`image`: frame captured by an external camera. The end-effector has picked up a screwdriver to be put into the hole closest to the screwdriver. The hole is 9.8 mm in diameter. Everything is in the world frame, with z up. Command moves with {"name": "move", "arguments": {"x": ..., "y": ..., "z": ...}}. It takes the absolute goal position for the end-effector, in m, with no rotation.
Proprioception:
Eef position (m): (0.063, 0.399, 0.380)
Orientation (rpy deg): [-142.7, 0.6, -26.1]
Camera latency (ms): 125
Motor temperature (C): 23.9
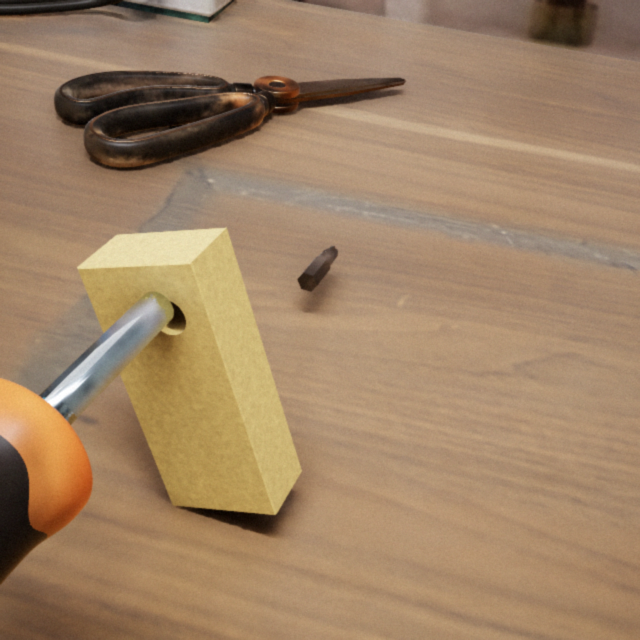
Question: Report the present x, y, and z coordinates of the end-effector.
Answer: (0.063, 0.399, 0.380)
